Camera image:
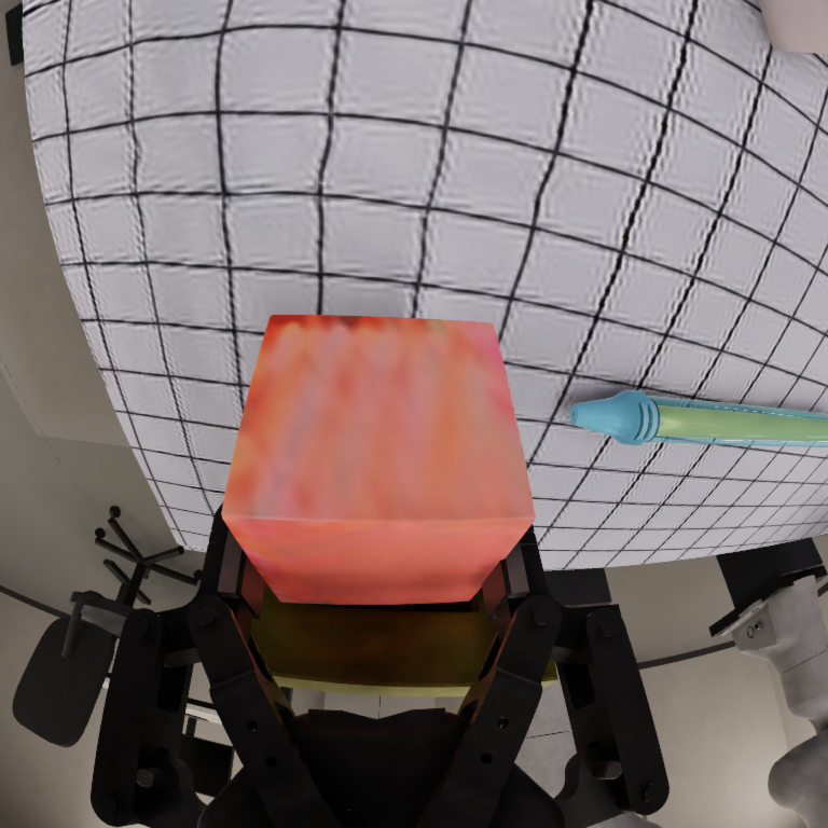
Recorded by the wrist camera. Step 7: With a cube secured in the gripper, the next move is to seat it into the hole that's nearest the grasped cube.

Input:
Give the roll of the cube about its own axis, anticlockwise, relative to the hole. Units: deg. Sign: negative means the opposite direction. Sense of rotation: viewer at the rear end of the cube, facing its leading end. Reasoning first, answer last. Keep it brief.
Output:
Across its leading end, its midline runs from (281, 517) to (462, 518)
Matched to the hole, that would run from (282, 511) to (462, 524)
So it's rolled about 4° anticlockwise
Final answer: 4

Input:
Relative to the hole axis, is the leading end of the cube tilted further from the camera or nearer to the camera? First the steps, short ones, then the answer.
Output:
If it were straight, the cube would be seen about 33° from end-on
It's seen about 26° from end-on
Its rear end leans 33 - 26 = 7° nearer to the camera, so its leading end points further from the camera
Final answer: Further

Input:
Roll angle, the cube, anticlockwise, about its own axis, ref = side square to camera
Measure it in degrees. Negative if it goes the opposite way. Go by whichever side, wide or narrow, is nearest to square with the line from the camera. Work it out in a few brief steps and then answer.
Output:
Across its leading end, its midline runs from (281, 517) to (462, 518)
Square to the camera, that would run from (281, 514) to (462, 521)
So it's rolled about 2° anticlockwise
Final answer: 2

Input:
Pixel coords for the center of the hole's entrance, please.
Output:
(385, 527)

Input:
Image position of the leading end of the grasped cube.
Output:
(372, 519)

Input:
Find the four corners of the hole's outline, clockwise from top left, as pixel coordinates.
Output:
(309, 456), (468, 465), (483, 612), (279, 601)

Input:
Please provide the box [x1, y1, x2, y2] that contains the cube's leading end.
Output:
[273, 446, 472, 602]

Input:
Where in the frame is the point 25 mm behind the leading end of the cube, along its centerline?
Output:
(373, 487)

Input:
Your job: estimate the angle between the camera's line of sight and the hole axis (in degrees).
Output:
32

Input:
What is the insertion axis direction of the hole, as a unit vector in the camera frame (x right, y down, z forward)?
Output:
[-0.08, 0.74, 0.67]

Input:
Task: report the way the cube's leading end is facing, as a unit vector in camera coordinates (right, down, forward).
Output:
[-0.10, 0.65, 0.76]

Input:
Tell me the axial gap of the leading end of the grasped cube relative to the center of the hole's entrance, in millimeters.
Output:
6.0

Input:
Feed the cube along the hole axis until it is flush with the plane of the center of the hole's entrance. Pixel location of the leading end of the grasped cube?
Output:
(371, 527)

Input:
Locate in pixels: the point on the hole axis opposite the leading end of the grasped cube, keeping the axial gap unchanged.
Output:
(385, 519)
